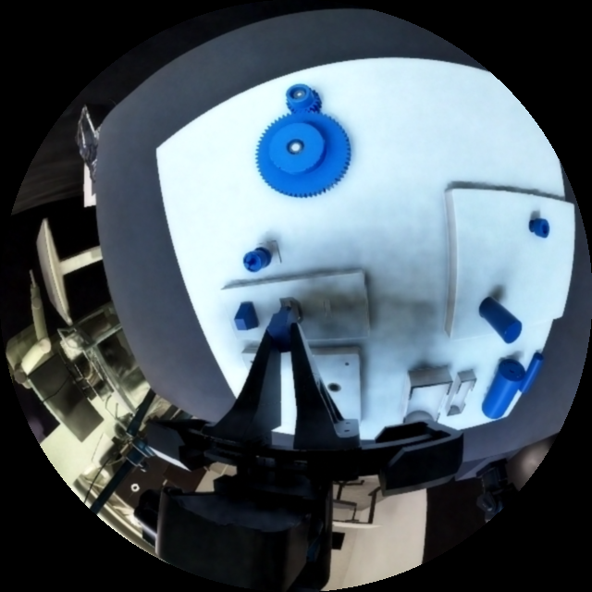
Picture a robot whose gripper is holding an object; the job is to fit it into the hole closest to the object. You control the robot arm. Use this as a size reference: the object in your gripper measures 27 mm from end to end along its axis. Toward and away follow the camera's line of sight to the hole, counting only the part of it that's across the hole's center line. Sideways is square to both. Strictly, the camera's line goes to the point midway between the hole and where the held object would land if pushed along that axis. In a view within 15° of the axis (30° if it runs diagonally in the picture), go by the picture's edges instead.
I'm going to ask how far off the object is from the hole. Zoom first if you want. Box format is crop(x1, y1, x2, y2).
crop(230, 260, 330, 360)
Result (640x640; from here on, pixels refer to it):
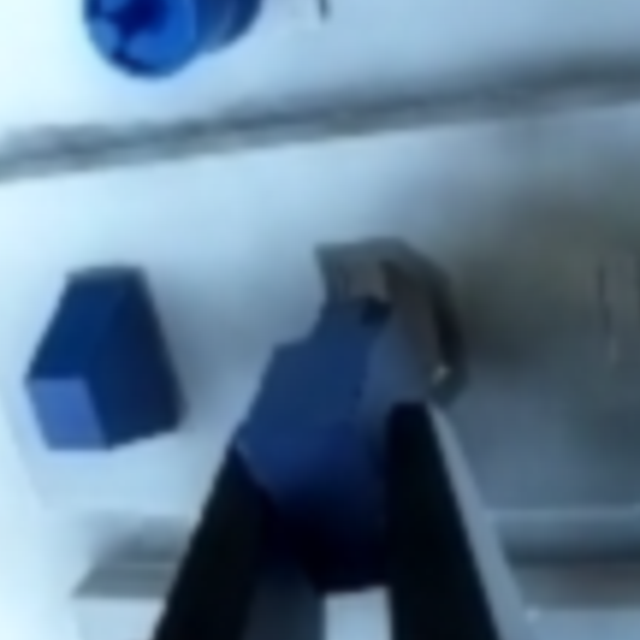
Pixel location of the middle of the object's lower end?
[379, 357]
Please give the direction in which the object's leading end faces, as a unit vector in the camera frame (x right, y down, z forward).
[0.14, -0.48, 0.86]
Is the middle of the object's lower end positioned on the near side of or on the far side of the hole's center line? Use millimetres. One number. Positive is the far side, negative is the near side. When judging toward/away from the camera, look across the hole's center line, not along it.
0
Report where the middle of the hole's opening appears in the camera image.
[396, 332]
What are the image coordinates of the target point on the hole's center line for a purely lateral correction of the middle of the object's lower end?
[378, 359]
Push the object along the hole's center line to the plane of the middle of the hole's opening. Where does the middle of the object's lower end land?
[397, 330]
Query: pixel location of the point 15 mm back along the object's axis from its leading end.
[355, 439]
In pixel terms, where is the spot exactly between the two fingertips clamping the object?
[338, 422]
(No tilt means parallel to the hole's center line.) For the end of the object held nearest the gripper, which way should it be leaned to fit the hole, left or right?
left
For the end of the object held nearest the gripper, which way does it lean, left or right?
right
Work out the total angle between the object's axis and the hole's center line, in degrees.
10
